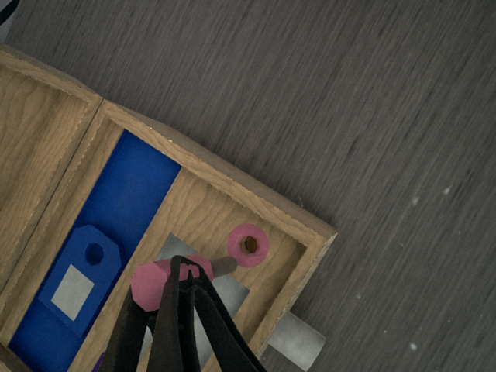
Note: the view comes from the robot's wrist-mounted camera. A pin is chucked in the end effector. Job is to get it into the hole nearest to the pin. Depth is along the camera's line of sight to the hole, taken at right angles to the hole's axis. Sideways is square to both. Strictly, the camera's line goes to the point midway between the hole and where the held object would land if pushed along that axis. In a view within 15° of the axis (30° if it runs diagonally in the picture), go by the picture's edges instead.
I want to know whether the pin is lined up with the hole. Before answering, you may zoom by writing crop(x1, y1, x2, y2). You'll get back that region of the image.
crop(180, 220, 280, 320)
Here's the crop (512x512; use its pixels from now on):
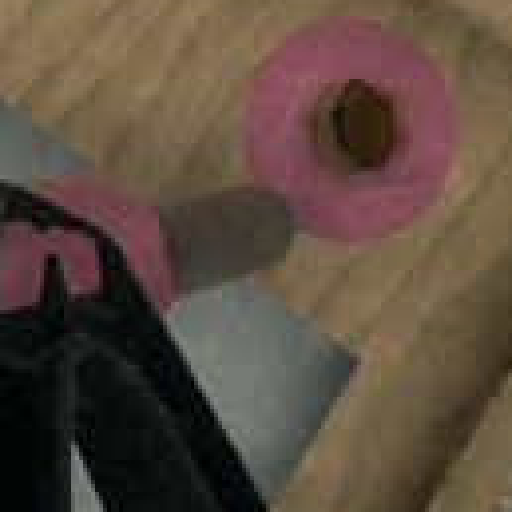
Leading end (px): (272, 221)
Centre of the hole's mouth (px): (347, 130)
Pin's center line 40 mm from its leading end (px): (23, 291)
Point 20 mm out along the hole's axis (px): (278, 150)
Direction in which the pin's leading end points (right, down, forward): [0.41, 0.06, 0.91]
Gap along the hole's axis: 14.7 mm
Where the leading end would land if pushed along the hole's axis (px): (323, 201)
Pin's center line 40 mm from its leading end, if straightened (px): (82, 297)
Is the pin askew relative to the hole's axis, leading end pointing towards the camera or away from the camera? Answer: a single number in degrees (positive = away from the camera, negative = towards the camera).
-6
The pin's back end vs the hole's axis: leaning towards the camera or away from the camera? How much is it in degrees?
Away, 6°
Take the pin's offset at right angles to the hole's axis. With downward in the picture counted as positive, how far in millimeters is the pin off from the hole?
+5.7 mm
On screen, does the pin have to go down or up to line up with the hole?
Up
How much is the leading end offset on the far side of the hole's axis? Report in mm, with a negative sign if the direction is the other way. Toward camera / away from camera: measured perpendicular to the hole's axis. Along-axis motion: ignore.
4.7
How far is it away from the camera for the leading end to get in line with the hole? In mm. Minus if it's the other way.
-4.7
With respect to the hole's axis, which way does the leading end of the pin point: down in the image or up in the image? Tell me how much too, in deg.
Down, 3°
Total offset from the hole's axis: 7.4 mm
